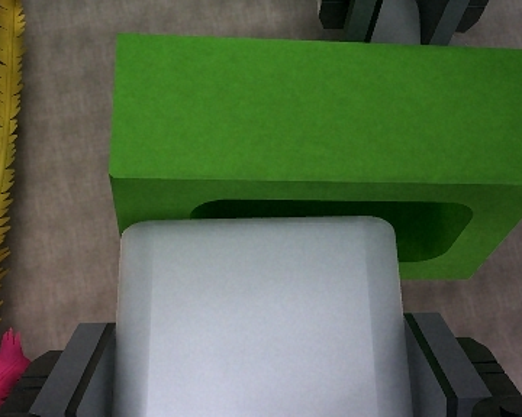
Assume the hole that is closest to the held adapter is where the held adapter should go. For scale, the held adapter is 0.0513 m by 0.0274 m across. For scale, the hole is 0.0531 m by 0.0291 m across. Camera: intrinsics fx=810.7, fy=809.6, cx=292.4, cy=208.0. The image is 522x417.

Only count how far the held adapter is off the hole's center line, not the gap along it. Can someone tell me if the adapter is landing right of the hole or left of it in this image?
It's landing left of it.

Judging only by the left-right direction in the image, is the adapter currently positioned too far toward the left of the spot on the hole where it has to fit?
Yes

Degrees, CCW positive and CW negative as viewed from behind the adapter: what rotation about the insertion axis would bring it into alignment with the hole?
-5°

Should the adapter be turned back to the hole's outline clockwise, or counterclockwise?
clockwise

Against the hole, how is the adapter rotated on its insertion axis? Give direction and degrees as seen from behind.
Anticlockwise 5°

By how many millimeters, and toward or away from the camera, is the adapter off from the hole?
3 mm away from the camera.

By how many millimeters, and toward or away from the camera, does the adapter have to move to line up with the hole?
3 mm toward the camera.
